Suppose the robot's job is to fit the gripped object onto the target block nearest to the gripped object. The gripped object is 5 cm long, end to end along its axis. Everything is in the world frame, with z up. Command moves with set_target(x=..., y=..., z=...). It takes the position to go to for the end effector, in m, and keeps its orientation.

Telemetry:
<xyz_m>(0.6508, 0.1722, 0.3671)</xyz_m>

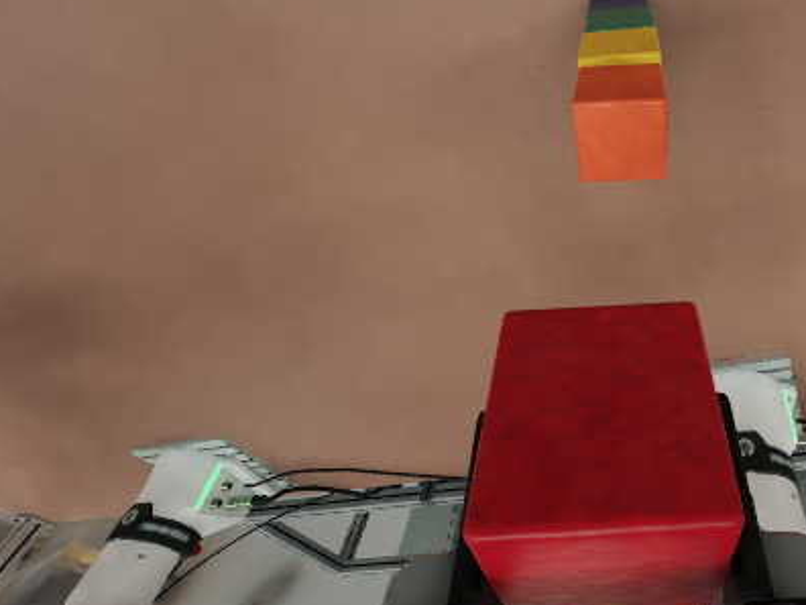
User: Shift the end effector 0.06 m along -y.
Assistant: set_target(x=0.6508, y=0.1122, z=0.3671)
